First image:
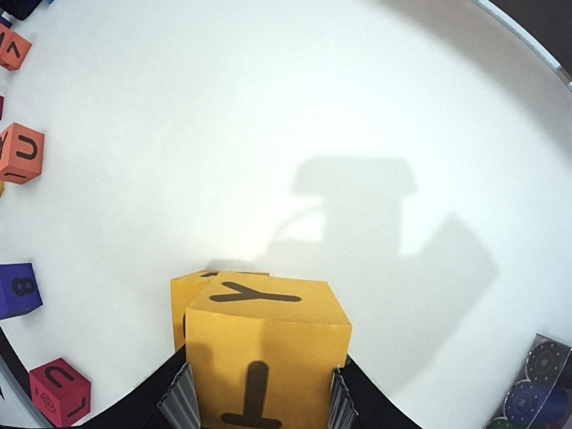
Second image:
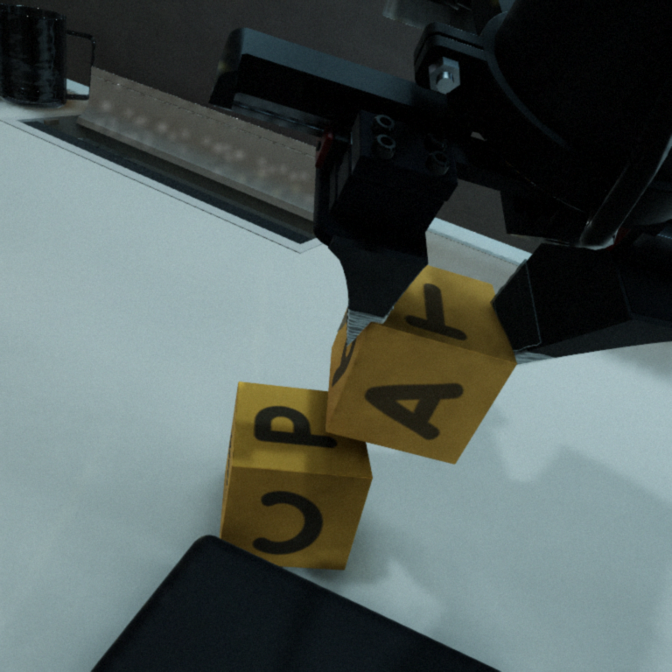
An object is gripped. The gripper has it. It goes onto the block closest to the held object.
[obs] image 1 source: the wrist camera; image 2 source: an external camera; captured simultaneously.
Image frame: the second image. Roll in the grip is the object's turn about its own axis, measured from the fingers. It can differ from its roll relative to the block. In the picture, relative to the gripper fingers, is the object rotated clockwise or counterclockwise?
It's rotated clockwise.
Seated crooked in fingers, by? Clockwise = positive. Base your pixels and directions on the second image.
+5.9°
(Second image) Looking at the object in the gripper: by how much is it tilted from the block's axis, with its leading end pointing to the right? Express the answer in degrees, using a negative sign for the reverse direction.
-7.0
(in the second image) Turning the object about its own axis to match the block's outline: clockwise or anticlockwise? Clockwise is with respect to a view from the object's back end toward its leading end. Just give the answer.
Anticlockwise
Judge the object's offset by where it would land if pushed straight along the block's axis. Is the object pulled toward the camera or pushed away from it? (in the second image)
pushed
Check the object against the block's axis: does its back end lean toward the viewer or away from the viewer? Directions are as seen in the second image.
Toward
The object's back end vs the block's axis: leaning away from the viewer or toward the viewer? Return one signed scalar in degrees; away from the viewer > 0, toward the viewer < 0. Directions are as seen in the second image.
-4.7
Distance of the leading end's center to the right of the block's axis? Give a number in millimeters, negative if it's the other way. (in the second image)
+30.4
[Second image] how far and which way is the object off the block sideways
30.4 mm right
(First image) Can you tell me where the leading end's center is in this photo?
(269, 324)
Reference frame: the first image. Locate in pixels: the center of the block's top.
(211, 326)
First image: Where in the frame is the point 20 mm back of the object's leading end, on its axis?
(266, 344)
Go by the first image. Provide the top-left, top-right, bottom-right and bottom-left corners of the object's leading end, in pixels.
(221, 270), (327, 281), (313, 370), (217, 359)
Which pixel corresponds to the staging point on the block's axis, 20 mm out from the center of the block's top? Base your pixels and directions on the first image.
(197, 339)
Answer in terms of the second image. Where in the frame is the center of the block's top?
(301, 425)
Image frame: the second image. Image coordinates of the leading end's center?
(389, 402)
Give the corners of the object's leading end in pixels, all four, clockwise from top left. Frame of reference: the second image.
(331, 348), (441, 378), (455, 465), (324, 432)
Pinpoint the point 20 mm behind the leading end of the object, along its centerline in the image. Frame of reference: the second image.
(407, 364)
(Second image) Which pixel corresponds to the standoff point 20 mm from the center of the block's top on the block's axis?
(310, 382)
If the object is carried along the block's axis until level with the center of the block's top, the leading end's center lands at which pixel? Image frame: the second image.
(383, 422)
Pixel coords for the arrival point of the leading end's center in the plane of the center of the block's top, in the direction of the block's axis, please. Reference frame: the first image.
(272, 319)
